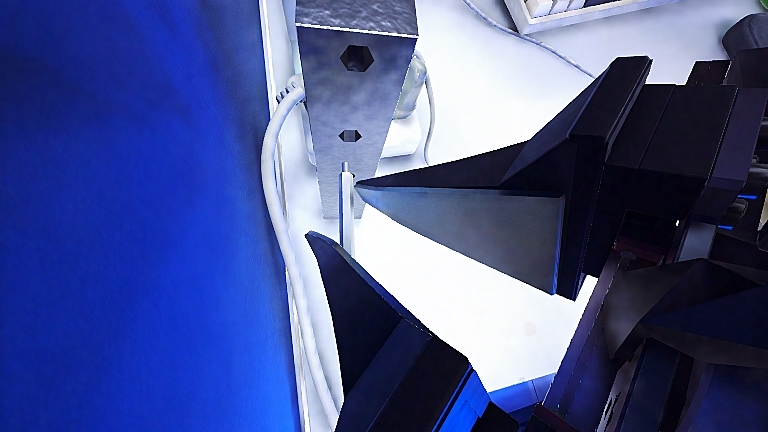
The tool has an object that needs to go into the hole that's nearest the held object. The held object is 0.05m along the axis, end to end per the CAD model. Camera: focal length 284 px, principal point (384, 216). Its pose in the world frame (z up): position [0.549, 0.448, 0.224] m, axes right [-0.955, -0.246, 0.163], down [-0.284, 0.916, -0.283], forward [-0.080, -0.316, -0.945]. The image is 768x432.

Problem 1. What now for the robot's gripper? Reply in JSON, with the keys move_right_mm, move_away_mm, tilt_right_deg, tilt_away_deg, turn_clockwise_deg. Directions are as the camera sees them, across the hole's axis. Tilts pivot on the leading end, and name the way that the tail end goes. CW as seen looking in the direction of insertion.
{"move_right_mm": 2.1, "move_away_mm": -1.8, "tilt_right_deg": 0, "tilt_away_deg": 1, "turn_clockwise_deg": 0}
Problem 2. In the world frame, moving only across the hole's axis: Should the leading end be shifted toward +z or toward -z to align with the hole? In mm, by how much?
+z, 2 mm
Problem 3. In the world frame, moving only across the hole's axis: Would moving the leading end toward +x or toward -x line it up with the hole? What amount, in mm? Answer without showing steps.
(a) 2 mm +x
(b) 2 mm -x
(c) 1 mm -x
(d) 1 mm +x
b
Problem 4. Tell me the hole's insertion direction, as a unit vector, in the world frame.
[0.30, -0.95, 0.00]
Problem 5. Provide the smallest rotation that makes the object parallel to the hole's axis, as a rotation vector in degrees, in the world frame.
[-1, 0, 0]
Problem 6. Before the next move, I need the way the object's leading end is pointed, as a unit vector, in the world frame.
[0.30, -0.95, -0.02]
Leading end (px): (345, 163)
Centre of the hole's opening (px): (350, 136)
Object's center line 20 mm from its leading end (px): (346, 211)
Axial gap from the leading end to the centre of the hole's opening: 11 mm
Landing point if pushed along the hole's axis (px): (345, 138)
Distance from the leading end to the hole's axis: 3 mm
